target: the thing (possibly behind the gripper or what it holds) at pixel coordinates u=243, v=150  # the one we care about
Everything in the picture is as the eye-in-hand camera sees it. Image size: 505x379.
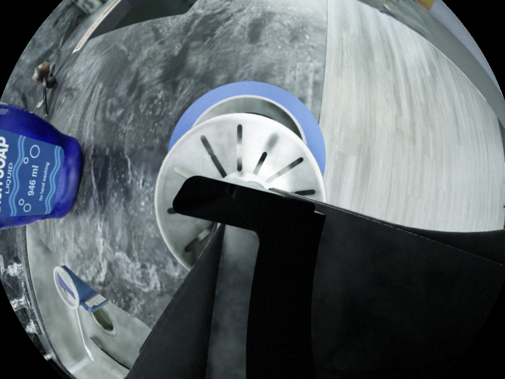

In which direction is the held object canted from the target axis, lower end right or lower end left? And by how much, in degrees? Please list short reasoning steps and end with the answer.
Lower end at [241, 200]
10 mm back along its center line: [246, 200]
If it were straight, that would be at [239, 200]
The difference has a component of 6.8 px right
At about 2.13 px/mm, that's 6.8 / 2.13 = 3.2 mm
Its rear end leans asin(3.2 / 10) = 19° that way, so its lower end points left
=> left, 19°
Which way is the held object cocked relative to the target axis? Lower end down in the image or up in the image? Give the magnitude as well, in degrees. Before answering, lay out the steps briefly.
Lower end at [241, 200]
10 mm back along its center line: [246, 200]
If it were straight, that would be at [239, 200]
The difference has a component of 0.3 px up in the image
At about 2.14 px/mm, that's 0.3 / 2.14 = 0.1 mm
Its rear end leans asin(0.1 / 10) = 1° that way, so its lower end points down in the image
=> down, 1°
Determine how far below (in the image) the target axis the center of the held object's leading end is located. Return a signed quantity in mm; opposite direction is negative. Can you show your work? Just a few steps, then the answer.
Lower end at [241, 200], target at [243, 150]
Gap along the axis ≈ 16.1 mm
Pushed straight in, it lands at [244, 200]
Its miss has a component of 50.5 px down in the image
Scale that way ≈ 1.62 px/mm
Offset = 50.5 / 1.62 = 31.2 mm
=> 31.2
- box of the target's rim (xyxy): [186, 97, 304, 212]
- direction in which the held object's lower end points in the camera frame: [-0.28, 0.07, 0.96]
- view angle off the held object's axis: 13°
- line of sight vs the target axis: 16°
